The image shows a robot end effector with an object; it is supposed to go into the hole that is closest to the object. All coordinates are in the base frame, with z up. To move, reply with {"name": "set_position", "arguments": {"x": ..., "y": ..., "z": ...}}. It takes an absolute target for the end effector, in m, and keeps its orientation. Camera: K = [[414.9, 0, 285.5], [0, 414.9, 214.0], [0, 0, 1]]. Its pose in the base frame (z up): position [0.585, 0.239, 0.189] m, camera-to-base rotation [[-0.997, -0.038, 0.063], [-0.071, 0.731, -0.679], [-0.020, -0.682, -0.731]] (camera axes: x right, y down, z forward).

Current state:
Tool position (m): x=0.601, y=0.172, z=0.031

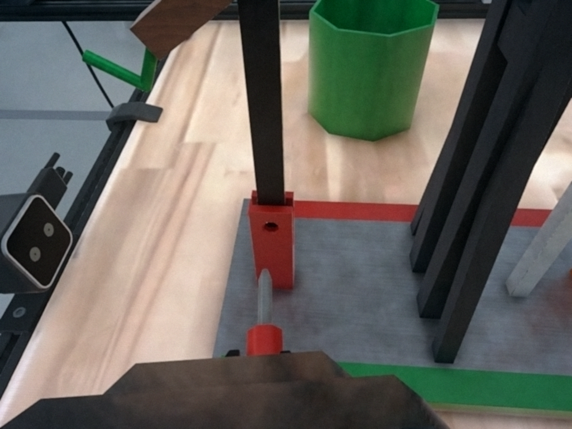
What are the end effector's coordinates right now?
x=0.601, y=0.172, z=0.031
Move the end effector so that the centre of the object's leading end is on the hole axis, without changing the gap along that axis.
{"name": "set_position", "arguments": {"x": 0.601, "y": 0.172, "z": 0.028}}
